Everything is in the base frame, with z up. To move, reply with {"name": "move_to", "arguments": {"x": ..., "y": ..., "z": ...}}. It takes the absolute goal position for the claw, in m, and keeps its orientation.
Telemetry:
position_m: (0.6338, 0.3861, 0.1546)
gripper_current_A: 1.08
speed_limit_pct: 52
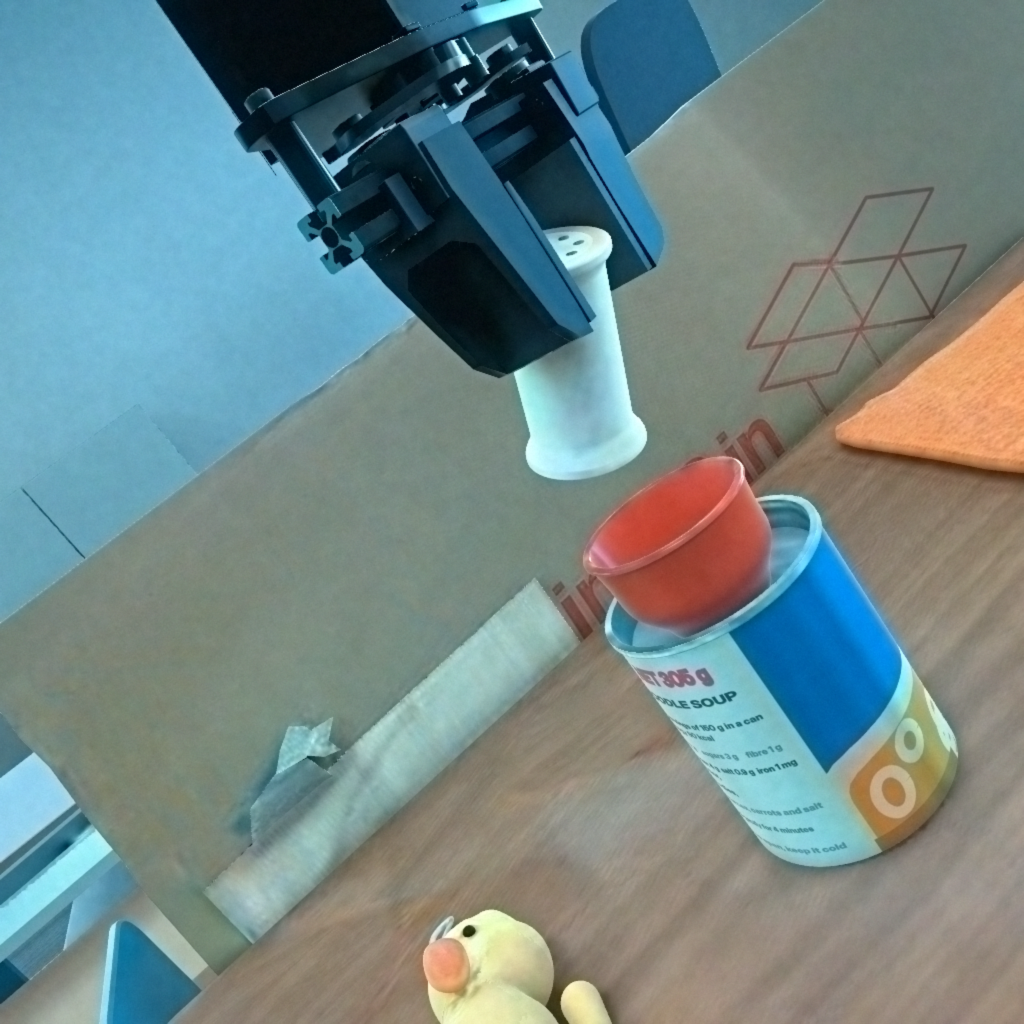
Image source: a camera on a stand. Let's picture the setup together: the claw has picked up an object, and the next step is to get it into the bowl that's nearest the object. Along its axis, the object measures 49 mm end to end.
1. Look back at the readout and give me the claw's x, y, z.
(0.6338, 0.3861, 0.1546)
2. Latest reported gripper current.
1.08 A
